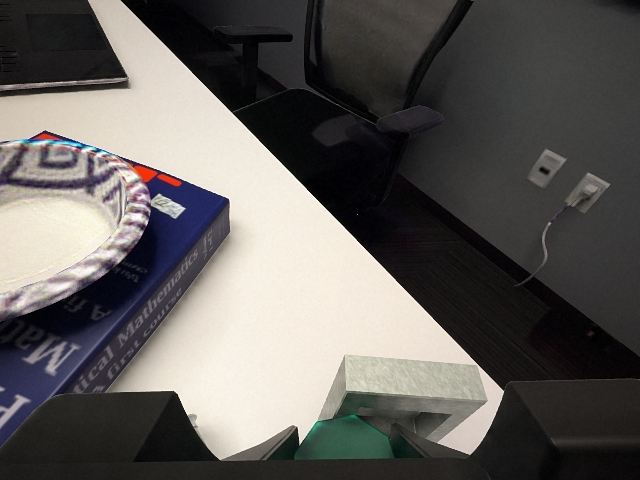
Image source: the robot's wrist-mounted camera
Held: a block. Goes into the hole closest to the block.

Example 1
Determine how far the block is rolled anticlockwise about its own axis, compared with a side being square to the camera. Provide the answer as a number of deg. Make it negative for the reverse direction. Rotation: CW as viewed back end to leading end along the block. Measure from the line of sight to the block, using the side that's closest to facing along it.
-1
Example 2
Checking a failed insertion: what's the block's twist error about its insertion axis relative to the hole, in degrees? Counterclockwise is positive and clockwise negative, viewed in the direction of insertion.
13°
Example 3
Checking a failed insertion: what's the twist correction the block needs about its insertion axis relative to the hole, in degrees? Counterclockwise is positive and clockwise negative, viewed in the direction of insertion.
-13°
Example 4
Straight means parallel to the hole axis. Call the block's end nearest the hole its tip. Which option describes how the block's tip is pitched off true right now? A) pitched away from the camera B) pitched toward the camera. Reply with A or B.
A
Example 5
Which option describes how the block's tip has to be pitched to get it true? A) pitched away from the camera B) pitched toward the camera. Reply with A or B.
B
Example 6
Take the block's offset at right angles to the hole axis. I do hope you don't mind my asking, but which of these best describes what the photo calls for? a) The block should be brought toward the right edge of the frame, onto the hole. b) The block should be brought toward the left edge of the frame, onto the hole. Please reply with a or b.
a
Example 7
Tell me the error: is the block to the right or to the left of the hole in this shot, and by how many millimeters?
To the left, 24 millimeters
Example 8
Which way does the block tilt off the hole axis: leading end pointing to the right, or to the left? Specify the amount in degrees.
10° left
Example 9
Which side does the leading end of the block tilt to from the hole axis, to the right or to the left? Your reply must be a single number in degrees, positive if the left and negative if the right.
10
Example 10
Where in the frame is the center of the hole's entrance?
(391, 427)
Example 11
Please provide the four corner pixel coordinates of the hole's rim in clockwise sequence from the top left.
(359, 407), (453, 413), (418, 444), (339, 439)
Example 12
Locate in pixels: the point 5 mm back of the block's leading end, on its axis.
(340, 451)
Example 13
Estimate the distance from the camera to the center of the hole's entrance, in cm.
18.3 cm
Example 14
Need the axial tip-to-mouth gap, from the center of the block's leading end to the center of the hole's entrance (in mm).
4
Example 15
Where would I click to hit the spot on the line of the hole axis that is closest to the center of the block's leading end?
(393, 437)
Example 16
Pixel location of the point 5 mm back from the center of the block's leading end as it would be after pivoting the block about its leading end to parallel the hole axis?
(338, 451)
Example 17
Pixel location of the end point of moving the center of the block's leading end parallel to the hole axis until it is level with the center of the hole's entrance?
(338, 428)
